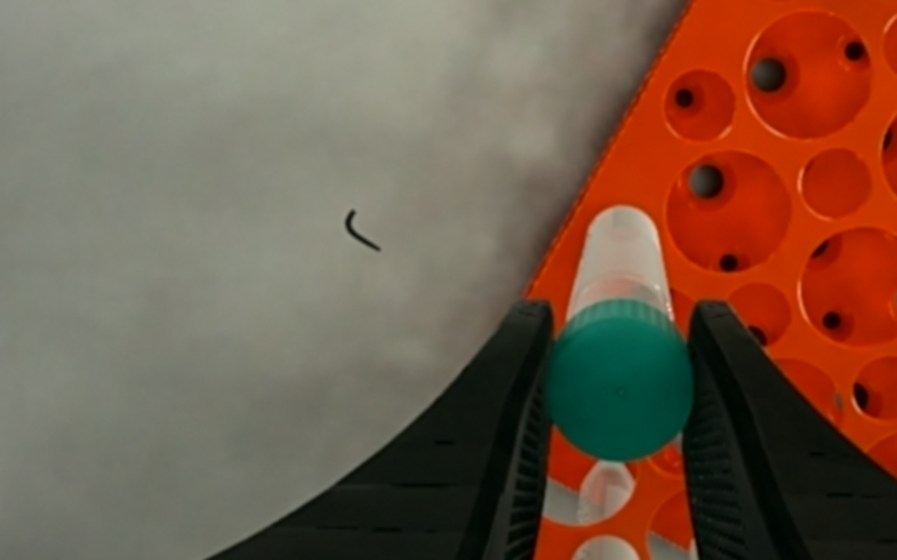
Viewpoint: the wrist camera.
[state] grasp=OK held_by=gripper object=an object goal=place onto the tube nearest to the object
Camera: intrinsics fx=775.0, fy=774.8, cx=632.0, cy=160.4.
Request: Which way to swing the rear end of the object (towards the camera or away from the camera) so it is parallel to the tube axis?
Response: away
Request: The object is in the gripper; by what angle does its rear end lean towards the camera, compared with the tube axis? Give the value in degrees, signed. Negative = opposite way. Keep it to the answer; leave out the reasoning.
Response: +2
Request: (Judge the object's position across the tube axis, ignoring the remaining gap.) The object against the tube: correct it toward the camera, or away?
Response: toward the camera
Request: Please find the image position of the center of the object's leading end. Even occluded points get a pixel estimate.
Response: [620, 366]
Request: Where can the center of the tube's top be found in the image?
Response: [619, 323]
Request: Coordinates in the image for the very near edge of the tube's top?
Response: [621, 270]
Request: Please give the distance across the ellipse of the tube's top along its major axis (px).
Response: 108 px
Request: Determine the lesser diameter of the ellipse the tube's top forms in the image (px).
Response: 104 px
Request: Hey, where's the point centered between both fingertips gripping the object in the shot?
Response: [619, 345]
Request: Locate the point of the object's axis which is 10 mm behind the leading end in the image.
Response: [619, 390]
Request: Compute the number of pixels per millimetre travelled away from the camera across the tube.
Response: 6.3
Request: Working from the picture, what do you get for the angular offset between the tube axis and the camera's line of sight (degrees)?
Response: 18°
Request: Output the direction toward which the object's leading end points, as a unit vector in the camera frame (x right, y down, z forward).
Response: [-0.01, -0.07, 1.00]
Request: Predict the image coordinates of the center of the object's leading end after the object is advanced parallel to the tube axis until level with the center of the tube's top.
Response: [620, 360]
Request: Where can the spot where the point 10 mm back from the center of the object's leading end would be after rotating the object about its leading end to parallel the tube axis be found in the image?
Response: [619, 393]
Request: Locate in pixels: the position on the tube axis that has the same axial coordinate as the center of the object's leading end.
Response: [619, 328]
